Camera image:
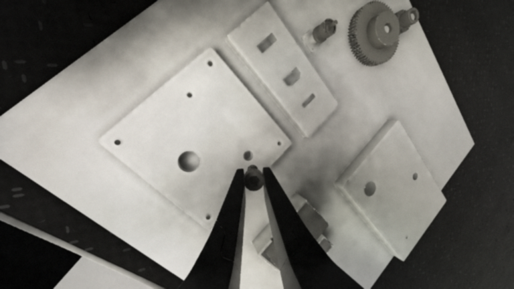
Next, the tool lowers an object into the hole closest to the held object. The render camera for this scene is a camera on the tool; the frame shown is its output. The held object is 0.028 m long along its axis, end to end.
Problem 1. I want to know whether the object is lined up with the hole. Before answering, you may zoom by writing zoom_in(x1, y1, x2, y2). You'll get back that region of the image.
zoom_in(200, 100, 300, 200)
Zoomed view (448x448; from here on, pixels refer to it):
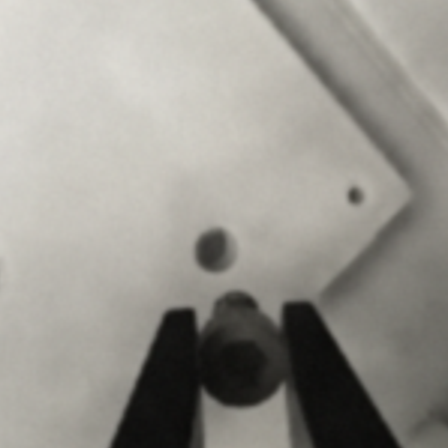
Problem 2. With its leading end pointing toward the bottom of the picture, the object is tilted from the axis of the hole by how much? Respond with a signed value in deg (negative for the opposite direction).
-1.6
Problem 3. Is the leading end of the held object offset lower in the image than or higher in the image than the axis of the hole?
lower
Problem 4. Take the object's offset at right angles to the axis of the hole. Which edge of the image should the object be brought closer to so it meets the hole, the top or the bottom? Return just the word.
top
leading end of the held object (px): (235, 313)
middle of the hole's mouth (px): (217, 250)
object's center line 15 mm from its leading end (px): (238, 337)
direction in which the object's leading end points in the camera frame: [-0.06, -0.12, 0.99]
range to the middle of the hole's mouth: 16.5 cm
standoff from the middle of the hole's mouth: 23 mm
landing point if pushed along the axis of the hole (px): (202, 287)
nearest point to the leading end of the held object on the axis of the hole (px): (253, 270)
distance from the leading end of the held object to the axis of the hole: 8 mm
